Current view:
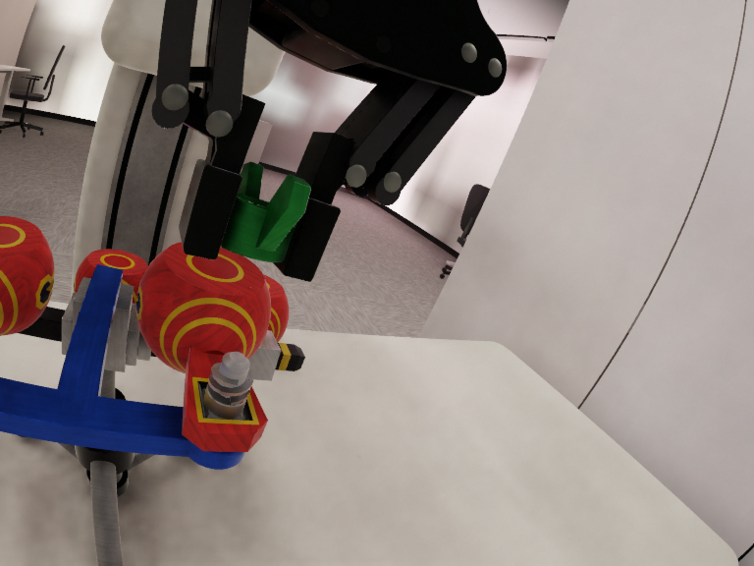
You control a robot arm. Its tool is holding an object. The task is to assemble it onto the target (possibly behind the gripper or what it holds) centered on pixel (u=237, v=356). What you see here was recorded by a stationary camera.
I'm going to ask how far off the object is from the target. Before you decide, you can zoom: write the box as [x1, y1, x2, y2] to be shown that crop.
[100, 90, 410, 400]
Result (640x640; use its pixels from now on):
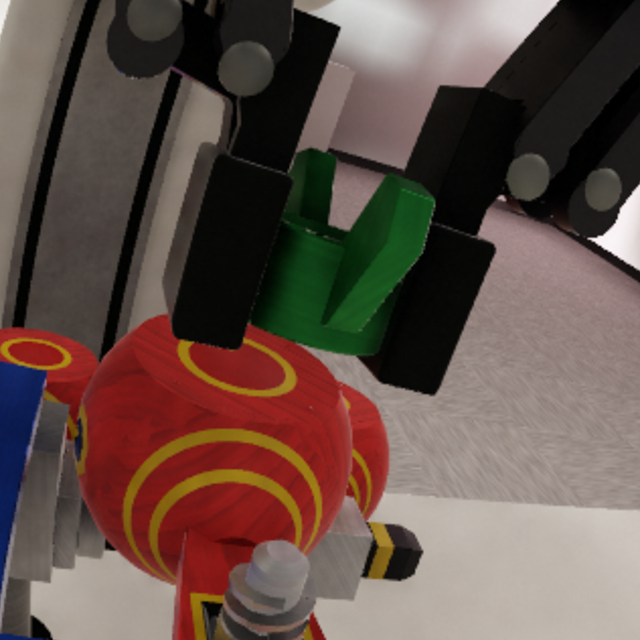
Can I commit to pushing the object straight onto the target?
No. Swing the object's top 8° toward the camera, pivoting on its bottom. Shift the object 5 mm right and 6 mm toward the camera. Then push it straight on.
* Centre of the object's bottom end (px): (303, 328)
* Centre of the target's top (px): (283, 550)
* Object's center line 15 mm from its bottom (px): (346, 197)
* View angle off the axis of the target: 55°
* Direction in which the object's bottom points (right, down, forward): [-0.36, 0.92, 0.18]
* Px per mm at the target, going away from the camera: 5.0
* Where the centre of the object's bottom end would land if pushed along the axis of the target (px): (253, 510)
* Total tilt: 8°
